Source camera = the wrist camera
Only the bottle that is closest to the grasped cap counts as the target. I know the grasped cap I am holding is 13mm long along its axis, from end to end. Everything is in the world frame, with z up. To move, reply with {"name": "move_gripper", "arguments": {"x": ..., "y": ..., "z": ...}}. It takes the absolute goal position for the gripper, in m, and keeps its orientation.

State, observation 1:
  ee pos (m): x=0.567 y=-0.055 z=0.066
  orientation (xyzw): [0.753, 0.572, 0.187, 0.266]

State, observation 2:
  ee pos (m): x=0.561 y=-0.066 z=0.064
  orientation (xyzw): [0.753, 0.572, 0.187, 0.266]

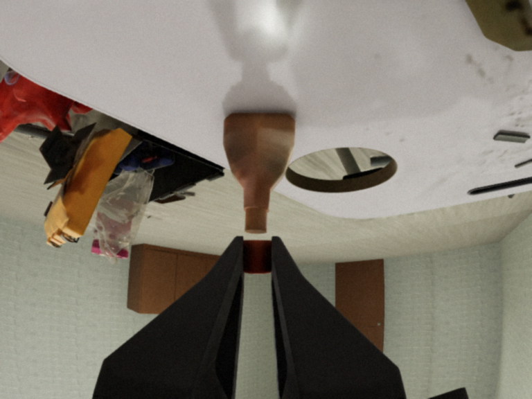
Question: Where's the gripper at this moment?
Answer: x=0.561 y=-0.066 z=0.064

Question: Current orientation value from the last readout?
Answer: [0.753, 0.572, 0.187, 0.266]
